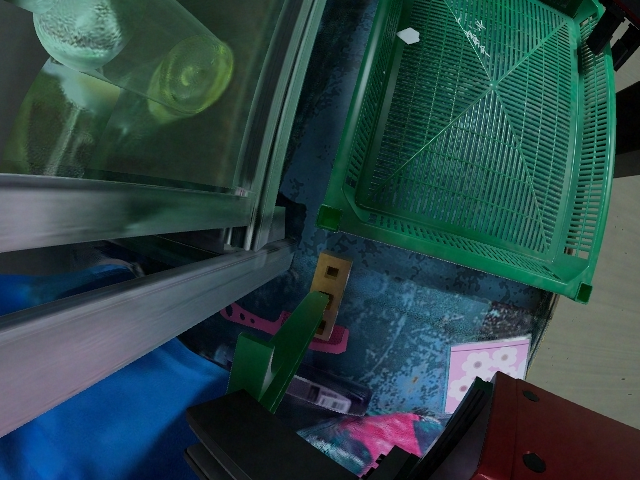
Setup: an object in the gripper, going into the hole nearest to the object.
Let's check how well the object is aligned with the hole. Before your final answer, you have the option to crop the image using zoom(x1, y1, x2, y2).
zoom(270, 250, 370, 350)
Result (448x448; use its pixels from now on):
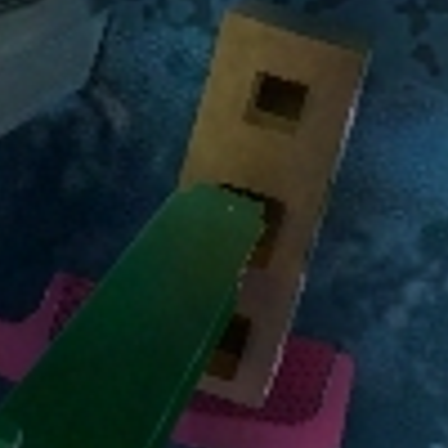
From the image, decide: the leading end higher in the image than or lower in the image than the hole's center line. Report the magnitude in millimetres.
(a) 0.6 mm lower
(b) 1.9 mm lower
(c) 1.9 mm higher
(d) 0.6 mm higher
c
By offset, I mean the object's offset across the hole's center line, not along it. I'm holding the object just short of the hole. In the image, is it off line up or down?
up
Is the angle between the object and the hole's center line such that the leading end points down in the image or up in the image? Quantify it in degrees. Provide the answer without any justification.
1° up
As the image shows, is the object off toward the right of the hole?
No
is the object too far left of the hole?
yes
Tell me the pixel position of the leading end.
[220, 223]
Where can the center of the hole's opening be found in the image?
[241, 225]
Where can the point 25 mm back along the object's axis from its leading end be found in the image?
[197, 259]
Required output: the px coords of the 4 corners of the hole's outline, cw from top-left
[214, 179], [287, 202], [267, 271], [195, 248]
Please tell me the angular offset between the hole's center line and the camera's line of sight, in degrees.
20
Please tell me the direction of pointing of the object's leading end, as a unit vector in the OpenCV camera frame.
[0.18, -0.10, 0.98]
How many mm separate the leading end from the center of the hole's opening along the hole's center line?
Can't tell exactly at this size: roughly 0 to 29 mm. A closer look would settle it.
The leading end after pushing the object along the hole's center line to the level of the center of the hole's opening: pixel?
[225, 217]
